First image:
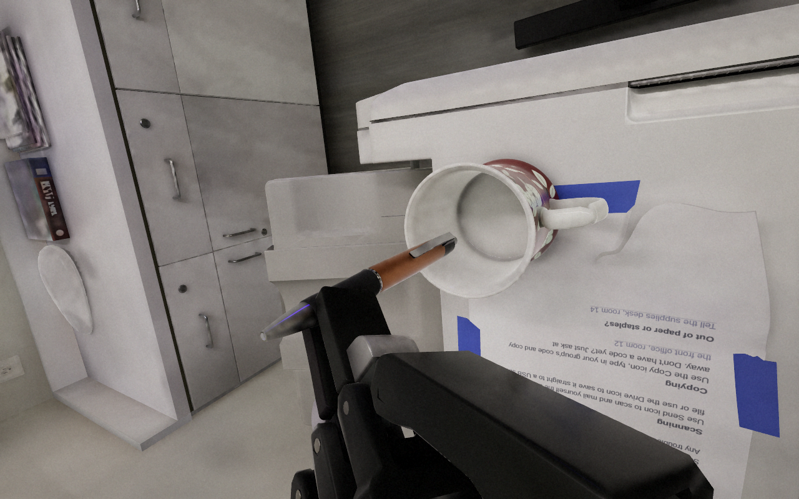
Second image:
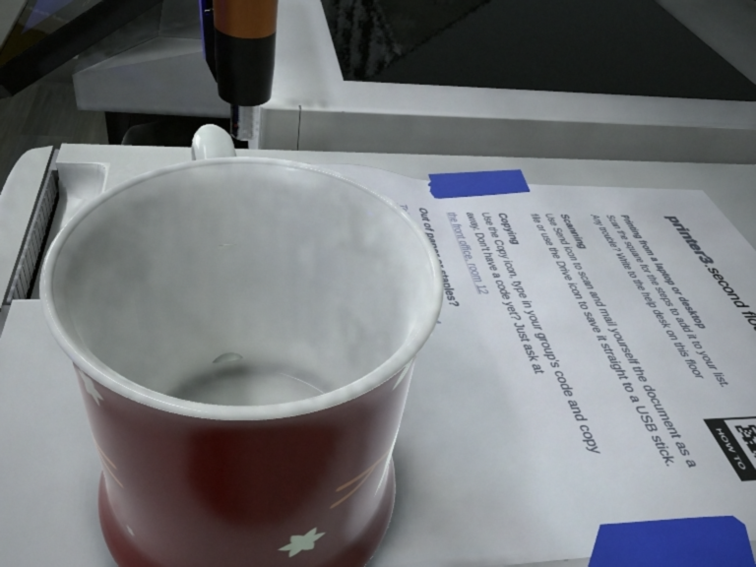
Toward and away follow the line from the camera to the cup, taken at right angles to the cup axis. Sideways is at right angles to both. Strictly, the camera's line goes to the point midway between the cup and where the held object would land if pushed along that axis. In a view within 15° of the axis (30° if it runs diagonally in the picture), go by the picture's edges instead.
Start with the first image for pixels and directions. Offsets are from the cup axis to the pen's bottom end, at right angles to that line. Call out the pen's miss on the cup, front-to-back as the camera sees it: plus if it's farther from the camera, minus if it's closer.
-5.4 mm

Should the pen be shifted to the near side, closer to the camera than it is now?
No

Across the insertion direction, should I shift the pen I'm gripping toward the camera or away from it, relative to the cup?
I should shift it away from the camera.
